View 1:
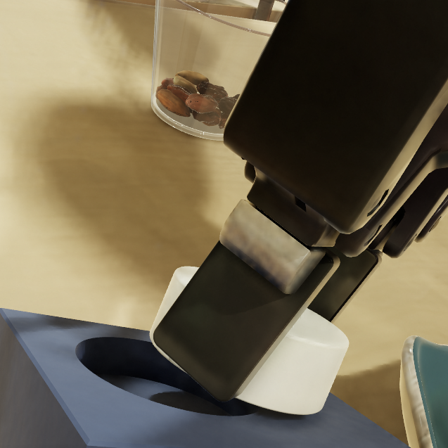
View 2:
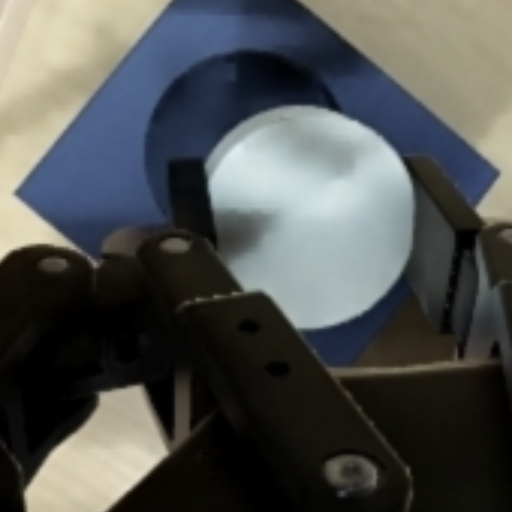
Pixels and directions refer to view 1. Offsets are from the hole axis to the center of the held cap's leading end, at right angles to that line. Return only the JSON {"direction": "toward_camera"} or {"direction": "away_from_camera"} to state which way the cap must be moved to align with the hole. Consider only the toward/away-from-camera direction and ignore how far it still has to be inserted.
{"direction": "toward_camera"}

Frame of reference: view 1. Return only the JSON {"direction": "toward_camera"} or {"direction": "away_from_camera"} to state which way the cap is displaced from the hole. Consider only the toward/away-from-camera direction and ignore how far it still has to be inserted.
{"direction": "away_from_camera"}

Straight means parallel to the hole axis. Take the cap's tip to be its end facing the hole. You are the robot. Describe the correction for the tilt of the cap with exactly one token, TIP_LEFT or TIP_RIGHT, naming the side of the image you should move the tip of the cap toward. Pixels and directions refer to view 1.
TIP_RIGHT

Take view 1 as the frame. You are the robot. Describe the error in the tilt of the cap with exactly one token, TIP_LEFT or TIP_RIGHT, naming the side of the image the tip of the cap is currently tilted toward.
TIP_LEFT

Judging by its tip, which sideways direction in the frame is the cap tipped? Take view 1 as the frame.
Left

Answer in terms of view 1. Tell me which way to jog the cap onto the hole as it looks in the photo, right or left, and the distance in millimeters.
Left, 14.3 millimeters

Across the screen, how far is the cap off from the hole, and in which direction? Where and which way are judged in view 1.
14.3 mm to the right
